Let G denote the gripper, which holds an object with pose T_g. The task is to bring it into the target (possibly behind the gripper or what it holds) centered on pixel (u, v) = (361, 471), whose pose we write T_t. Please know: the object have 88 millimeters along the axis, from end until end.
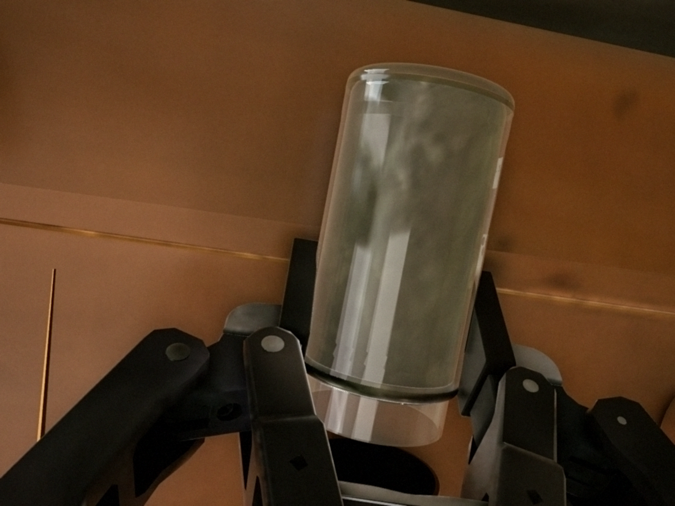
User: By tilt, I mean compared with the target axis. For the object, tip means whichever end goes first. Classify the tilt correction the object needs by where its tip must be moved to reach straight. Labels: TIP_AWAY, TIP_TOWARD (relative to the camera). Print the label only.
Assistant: TIP_AWAY

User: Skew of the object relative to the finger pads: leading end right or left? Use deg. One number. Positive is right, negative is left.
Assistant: -1

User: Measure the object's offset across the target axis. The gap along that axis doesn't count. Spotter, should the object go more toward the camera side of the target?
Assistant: No

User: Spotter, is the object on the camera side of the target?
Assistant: Yes
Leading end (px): (368, 414)
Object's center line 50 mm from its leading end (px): (403, 231)
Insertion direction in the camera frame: [-0.10, 0.99, 0.11]
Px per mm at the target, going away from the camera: 1.7
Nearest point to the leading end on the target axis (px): (368, 405)
